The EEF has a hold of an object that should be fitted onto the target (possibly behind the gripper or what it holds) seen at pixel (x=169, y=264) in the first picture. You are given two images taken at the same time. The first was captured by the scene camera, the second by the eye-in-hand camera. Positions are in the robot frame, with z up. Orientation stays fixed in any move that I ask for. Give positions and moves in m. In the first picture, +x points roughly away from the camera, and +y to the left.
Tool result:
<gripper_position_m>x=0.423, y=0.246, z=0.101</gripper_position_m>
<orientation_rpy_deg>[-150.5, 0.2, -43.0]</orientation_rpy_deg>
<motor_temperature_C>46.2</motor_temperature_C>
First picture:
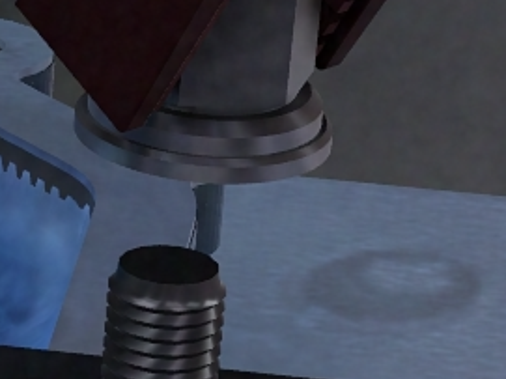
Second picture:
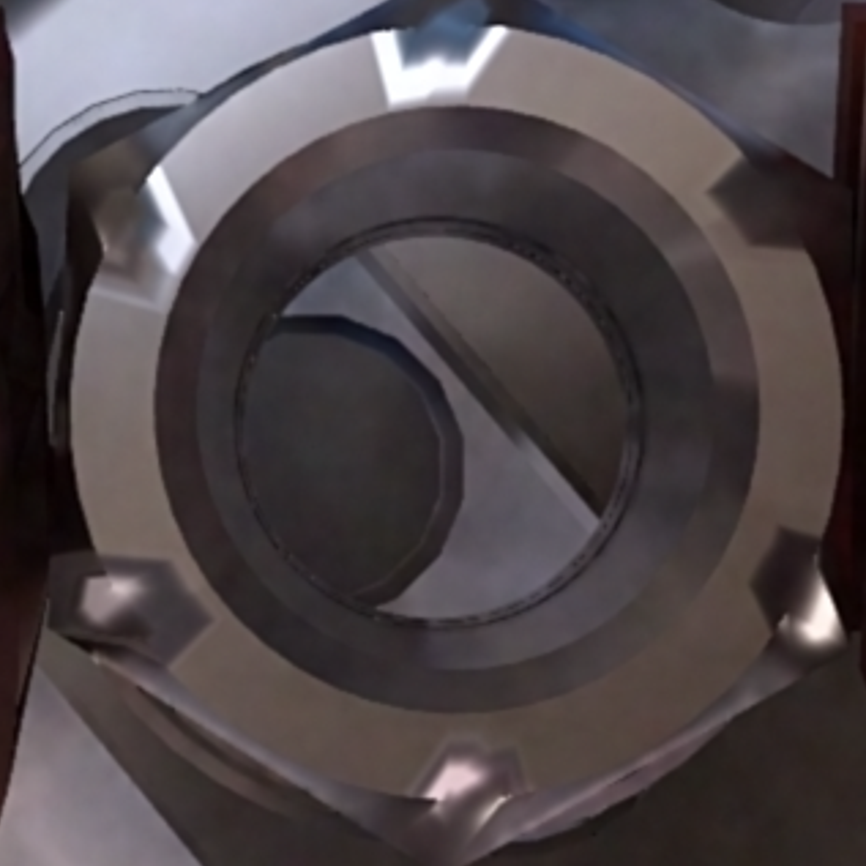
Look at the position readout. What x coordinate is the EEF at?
0.423 m

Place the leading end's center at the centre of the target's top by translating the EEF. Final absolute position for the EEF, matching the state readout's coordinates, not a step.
x=0.418, y=0.249, z=0.086

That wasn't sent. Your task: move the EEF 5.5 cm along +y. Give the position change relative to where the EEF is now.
x=0.000, y=0.055, z=0.000
